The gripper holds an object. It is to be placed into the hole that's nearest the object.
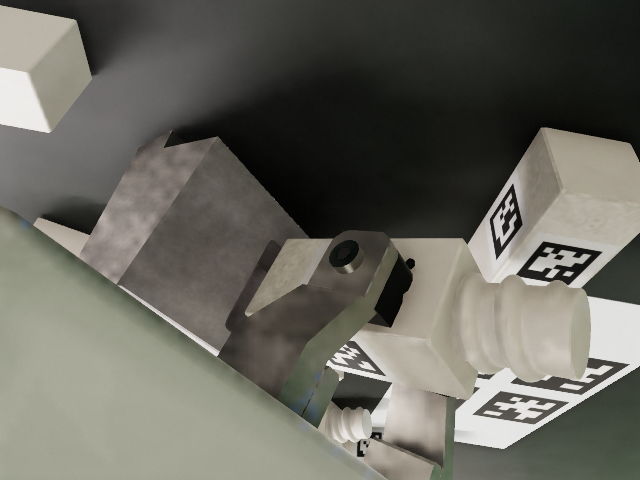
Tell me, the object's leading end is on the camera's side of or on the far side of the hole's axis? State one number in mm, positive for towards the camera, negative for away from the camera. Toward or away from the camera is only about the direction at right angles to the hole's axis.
-2.0
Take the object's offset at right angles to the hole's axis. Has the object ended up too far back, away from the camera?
Yes
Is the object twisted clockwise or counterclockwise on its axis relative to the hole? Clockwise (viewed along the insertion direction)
Clockwise
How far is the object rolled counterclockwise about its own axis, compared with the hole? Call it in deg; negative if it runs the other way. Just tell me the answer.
-3.6
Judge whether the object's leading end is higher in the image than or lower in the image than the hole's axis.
Higher
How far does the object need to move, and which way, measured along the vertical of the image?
2.7 mm toward the bottom
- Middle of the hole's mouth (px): [278, 305]
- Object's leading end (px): [290, 299]
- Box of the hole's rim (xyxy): [222, 237, 322, 371]
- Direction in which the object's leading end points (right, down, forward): [-0.76, 0.00, 0.65]
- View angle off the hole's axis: 44.9°
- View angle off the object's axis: 45.9°
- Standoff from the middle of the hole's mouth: 3.4 mm
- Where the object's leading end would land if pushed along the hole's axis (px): [283, 298]
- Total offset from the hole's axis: 3.3 mm
